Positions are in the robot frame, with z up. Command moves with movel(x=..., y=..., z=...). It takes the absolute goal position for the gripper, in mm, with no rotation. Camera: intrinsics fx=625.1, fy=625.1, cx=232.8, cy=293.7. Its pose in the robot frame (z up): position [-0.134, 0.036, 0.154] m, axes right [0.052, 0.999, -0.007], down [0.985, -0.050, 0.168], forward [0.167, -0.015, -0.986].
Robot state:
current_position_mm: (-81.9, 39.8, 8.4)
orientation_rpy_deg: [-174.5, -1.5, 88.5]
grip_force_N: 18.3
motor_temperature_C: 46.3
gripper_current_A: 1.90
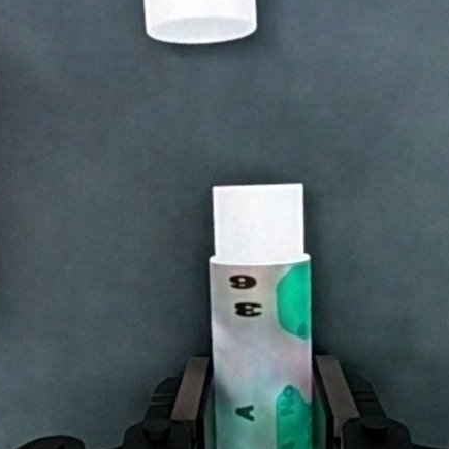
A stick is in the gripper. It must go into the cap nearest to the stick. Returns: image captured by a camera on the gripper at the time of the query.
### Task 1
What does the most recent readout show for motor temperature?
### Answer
46.3 C
